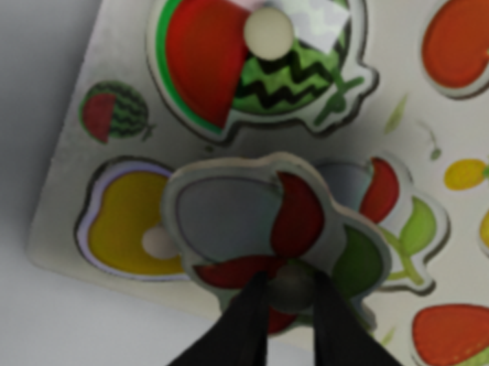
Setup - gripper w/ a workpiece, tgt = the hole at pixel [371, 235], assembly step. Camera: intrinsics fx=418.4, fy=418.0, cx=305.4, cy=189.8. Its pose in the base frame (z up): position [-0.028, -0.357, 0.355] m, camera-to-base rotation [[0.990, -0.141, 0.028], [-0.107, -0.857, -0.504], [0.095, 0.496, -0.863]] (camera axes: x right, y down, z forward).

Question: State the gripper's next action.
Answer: Swing the workpiece's tail end 5.8° right and 3.9° closer to the camera, pivoting on its leading end. Move the workpiece 28 mm right and 24 mm farther from the camera. Then slide it straight in.
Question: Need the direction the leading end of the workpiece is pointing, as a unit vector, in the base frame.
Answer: [0.09, 0.08, -0.99]
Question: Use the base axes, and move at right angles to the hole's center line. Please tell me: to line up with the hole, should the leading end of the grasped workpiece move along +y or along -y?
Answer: -y
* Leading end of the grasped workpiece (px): (287, 256)
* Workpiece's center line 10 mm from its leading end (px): (286, 283)
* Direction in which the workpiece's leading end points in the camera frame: [-0.01, -0.57, 0.82]
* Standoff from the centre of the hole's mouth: 30 mm
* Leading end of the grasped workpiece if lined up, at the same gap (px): (394, 293)
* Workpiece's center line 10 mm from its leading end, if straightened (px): (289, 280)
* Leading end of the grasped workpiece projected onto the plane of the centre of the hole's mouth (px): (282, 201)
